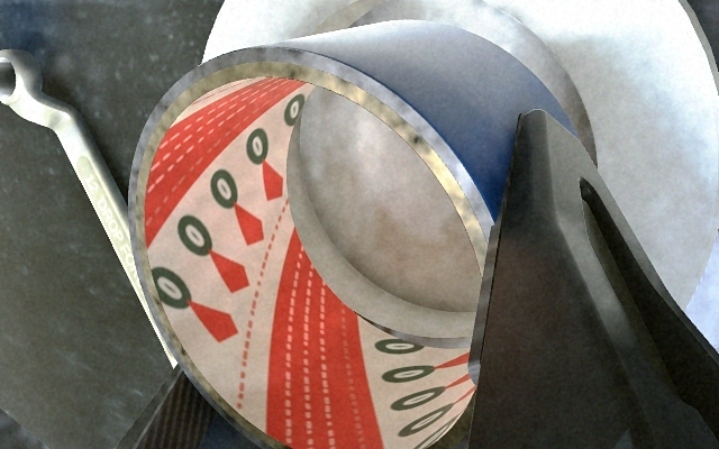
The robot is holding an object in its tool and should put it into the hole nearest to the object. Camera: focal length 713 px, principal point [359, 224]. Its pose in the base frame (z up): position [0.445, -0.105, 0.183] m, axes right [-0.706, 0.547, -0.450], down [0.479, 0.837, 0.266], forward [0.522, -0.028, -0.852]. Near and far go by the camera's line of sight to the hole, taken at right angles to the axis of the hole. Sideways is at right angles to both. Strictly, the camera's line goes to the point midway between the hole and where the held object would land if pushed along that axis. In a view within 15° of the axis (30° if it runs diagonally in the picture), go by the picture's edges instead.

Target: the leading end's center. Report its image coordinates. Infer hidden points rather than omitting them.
[414, 205]

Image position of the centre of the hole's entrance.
[413, 173]

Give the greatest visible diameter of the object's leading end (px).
363

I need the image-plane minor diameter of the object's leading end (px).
308

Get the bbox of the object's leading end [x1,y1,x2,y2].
[271, 20, 597, 365]

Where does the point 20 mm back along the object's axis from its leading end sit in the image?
[371, 233]

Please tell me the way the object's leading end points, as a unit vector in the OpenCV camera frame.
[0.52, -0.32, 0.79]

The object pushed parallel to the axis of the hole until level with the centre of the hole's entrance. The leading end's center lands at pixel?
[422, 199]

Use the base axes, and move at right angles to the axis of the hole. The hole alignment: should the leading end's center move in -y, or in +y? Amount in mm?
6.4 mm -y

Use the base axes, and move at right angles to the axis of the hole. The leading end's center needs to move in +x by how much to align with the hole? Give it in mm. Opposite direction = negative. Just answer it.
-1.8

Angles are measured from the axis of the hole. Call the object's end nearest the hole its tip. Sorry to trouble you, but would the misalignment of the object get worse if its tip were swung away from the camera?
No

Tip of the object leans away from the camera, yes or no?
No

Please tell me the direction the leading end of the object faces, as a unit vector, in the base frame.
[-0.10, -0.01, -0.99]

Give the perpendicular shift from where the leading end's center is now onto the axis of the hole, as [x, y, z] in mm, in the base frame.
[-1.8, -6.4, 0.0]

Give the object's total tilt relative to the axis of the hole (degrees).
6
